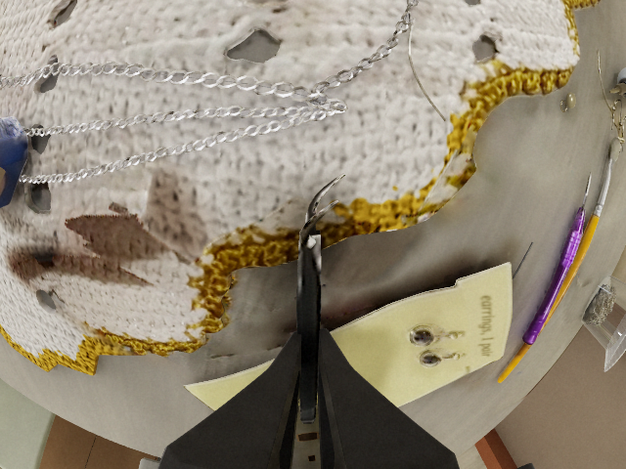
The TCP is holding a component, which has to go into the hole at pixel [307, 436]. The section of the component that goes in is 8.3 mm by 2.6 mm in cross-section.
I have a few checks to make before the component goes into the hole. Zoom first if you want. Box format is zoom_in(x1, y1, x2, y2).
zoom_in(260, 369, 360, 469)
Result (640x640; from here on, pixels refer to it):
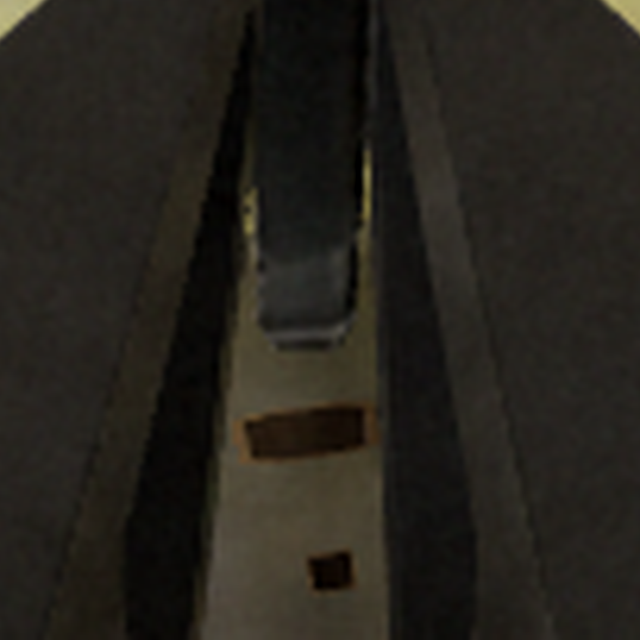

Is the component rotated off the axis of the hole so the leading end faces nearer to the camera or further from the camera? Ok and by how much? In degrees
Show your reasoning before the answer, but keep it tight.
Leading end at (304, 341)
30 mm back along its center line: (309, 132)
If it were straight, that would be at (275, 156)
The difference has a component of 20.3 px further from the camera
At about 10.79 px/mm, that's 20.3 / 10.79 = 1.9 mm
Its tail end leans asin(1.9 / 30) = 4° that way, so its leading end points nearer to the camera
So: nearer, 4°

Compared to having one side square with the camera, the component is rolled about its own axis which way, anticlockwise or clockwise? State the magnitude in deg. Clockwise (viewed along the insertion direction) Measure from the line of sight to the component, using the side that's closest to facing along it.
anticlockwise, 1°

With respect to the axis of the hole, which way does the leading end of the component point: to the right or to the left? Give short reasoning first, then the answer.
Leading end at (304, 341)
30 mm back along its center line: (309, 132)
If it were straight, that would be at (275, 156)
The difference has a component of 37.0 px to the right
At about 13.79 px/mm, that's 37.0 / 13.79 = 2.7 mm
Its tail end leans asin(2.7 / 30) = 5° that way, so its leading end points to the left
So: left

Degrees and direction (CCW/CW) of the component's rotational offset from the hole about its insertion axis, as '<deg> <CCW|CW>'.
8 CW

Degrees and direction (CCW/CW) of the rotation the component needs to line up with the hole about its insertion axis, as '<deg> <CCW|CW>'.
8 CCW

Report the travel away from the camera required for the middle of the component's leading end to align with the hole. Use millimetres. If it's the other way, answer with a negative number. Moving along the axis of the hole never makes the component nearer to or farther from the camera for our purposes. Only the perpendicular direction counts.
-6.6

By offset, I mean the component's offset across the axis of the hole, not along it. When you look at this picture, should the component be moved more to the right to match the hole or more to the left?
left

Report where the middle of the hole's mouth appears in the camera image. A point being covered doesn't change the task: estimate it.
(306, 432)

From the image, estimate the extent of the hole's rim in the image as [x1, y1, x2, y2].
[243, 405, 369, 460]

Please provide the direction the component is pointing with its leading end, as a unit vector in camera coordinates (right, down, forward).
[-0.02, 0.95, 0.32]

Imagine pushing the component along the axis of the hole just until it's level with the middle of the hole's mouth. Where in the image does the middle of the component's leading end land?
(309, 368)

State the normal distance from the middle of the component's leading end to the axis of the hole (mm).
6.7 mm

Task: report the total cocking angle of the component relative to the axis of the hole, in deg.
6°
